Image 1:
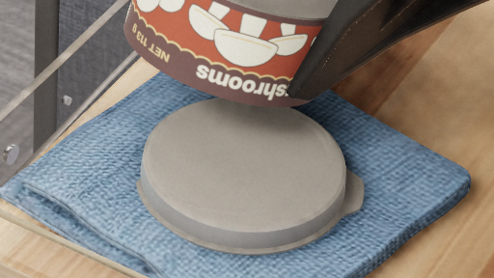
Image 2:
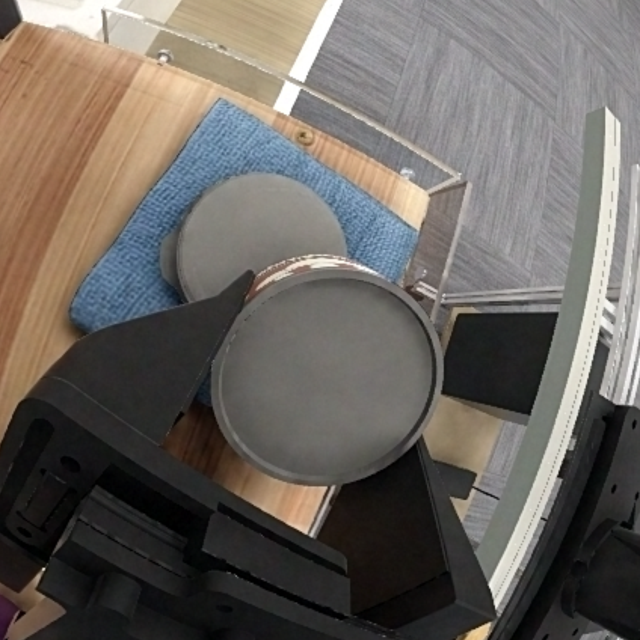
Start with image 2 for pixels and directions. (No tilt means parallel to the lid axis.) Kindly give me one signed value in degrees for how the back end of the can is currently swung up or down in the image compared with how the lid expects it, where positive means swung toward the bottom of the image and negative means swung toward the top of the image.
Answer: +14°
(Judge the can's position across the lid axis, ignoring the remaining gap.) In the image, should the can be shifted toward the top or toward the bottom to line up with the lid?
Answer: Toward the top
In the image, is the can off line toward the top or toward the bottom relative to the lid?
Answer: Toward the bottom
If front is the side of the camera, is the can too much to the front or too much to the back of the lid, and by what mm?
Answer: Too much to the back, 8 mm.
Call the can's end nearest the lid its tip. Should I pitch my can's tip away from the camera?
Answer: No.
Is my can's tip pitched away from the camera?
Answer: Yes.
